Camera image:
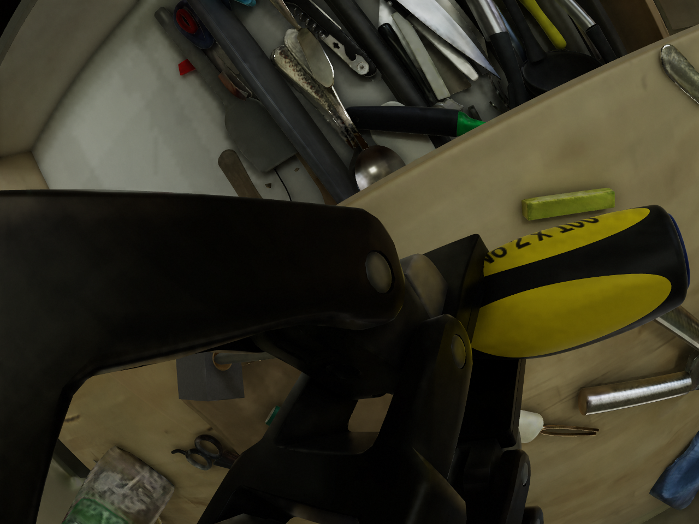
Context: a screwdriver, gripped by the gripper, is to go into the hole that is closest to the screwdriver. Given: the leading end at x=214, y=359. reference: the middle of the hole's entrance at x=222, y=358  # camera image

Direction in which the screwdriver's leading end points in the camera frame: [-0.73, 0.28, 0.62]
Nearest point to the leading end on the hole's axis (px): x=224, y=358
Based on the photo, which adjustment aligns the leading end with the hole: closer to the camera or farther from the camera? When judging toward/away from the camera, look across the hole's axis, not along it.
Farther
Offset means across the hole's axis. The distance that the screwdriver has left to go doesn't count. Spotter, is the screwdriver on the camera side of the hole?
Yes
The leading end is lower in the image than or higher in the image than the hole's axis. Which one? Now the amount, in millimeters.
0.0 mm
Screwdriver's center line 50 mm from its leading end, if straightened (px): x=273, y=352
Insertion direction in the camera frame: [-0.80, 0.26, 0.54]
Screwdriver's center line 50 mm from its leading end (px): x=264, y=352
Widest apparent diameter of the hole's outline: 21 px
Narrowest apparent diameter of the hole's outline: 17 px
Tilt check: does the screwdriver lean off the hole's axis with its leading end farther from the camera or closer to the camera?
Farther
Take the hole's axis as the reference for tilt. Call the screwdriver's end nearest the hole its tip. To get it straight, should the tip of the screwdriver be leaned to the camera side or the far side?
Lean it 6° to the camera side.
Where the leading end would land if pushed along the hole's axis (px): x=213, y=359
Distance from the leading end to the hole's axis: 6.5 mm
